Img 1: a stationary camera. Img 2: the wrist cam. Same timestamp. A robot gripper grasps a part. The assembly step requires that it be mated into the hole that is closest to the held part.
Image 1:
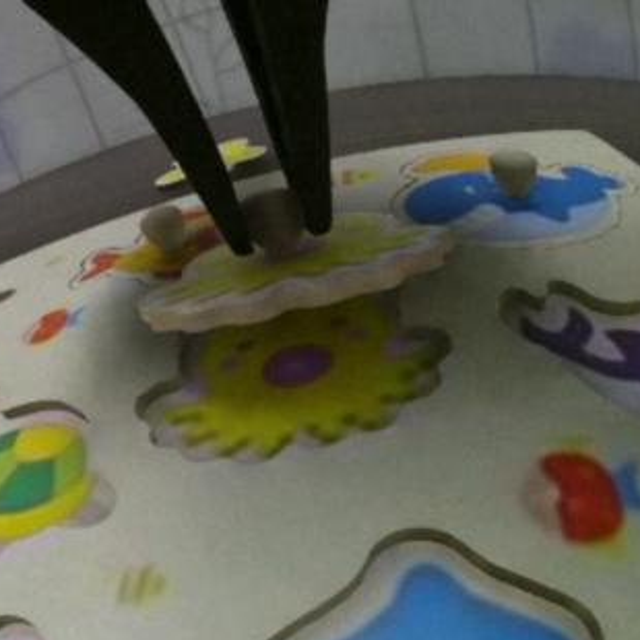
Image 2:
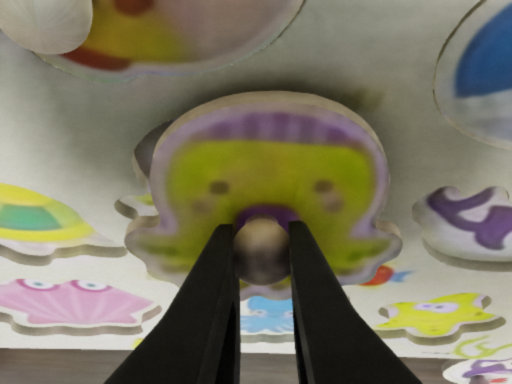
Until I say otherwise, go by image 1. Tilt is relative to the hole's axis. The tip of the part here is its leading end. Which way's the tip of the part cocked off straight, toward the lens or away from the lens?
Toward
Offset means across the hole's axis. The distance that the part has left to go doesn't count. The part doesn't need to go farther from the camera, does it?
No, it doesn't.
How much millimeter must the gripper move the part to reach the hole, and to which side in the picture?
5.6 mm to the left
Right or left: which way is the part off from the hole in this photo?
It's off to the right.
